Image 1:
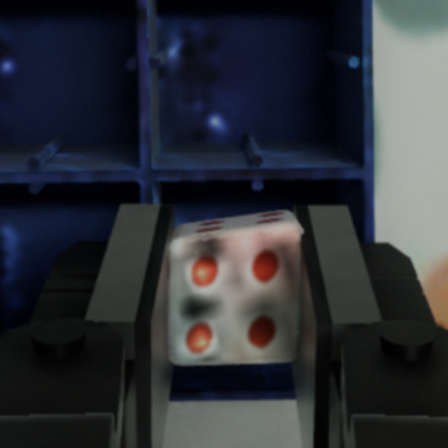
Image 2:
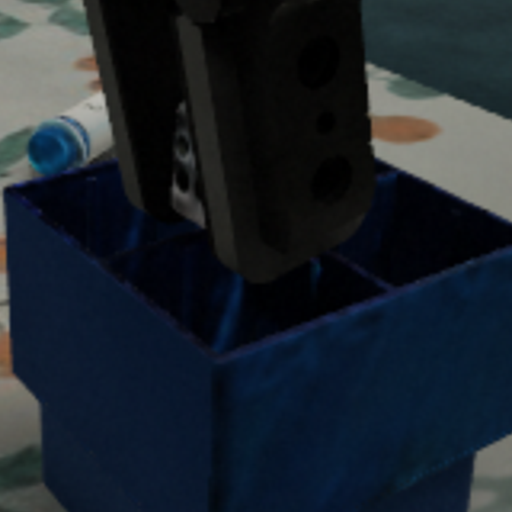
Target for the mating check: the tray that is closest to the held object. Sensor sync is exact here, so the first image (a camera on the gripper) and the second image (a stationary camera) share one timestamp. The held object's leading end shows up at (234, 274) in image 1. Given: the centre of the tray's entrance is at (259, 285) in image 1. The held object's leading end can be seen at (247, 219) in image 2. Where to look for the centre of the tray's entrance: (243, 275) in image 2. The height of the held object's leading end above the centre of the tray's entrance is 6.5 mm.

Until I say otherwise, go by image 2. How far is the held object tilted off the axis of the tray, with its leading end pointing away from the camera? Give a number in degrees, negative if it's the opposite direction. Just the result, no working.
-3
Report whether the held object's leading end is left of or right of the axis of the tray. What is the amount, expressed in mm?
right, 0.2 mm
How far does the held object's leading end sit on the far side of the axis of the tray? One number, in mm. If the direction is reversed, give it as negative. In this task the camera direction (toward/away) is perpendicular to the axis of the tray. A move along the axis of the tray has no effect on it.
4.6
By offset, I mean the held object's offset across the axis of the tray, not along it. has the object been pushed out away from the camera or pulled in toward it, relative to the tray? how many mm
pushed out away from the camera, 4.6 mm
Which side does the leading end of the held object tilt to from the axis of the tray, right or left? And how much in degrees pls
left, 2°
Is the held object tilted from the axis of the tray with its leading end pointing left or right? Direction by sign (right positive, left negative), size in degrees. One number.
-2
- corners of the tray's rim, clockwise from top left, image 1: (151, 181), (364, 178), (365, 388), (153, 393)
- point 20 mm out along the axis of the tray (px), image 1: (267, 323)
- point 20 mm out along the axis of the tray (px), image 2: (248, 143)
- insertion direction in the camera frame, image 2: [-0.02, 0.93, 0.36]
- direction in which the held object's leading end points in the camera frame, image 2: [-0.07, 0.95, 0.31]
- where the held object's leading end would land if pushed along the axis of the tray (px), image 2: (245, 260)
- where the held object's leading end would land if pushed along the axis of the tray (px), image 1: (233, 264)
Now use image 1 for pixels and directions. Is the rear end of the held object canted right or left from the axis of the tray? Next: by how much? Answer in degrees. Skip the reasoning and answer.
left, 1°
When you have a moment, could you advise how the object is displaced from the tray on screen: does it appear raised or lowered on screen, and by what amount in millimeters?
Raised, 3.0 mm
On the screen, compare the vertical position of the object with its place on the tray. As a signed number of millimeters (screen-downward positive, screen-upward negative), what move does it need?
+3.0 mm
